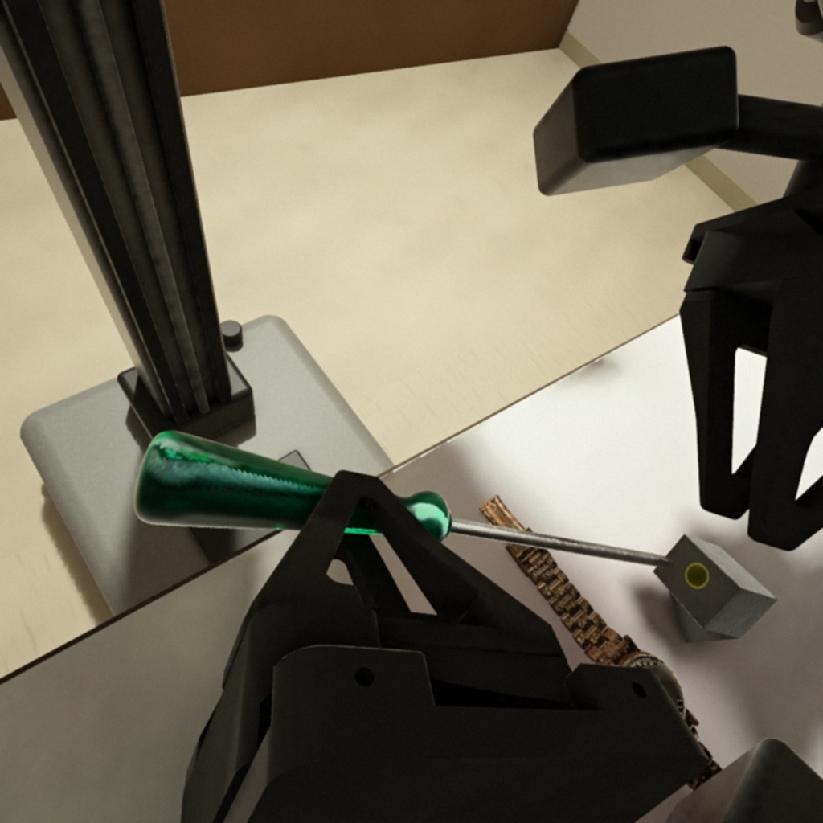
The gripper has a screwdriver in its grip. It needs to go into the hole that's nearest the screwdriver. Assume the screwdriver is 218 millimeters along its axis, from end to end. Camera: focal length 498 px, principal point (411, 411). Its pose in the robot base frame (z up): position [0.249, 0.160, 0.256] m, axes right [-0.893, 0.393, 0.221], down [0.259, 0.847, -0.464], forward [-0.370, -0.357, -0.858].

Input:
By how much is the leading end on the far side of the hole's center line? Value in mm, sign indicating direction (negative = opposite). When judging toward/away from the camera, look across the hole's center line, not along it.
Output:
0.4
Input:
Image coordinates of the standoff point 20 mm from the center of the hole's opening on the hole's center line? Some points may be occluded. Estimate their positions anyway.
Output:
(668, 566)
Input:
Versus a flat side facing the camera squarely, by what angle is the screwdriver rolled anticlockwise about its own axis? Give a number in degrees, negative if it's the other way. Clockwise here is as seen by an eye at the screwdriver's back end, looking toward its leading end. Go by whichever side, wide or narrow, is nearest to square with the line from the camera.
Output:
-29.8
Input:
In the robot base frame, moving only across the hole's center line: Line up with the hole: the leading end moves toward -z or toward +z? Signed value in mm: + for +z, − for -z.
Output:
-0.6
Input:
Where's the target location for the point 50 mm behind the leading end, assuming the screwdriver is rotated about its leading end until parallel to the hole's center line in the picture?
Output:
(595, 537)
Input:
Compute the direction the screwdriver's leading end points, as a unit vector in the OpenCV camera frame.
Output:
[0.89, 0.23, 0.39]
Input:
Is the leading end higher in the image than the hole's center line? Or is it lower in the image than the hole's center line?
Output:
higher
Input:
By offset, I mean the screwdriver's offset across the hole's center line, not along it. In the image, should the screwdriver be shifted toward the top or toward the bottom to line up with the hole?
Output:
Toward the bottom
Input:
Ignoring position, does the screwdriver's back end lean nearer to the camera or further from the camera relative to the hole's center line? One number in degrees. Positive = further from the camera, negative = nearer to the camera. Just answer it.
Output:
0.8
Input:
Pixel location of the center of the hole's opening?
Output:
(696, 575)
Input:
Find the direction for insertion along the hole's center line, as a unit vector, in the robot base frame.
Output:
[-0.83, 0.48, -0.30]
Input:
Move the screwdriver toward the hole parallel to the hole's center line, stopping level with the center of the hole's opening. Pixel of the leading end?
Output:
(697, 570)
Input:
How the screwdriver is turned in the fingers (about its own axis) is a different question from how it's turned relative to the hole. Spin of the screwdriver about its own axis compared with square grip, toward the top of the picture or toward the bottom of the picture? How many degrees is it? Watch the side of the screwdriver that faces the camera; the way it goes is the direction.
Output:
up, 11.8°
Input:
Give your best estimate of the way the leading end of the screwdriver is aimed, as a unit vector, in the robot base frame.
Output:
[-0.88, 0.41, -0.24]
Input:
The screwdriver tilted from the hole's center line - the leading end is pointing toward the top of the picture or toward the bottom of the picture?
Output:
up
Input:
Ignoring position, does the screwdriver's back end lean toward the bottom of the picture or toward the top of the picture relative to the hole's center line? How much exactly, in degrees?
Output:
down, 5.8°
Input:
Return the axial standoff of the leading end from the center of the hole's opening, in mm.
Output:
15.8 mm
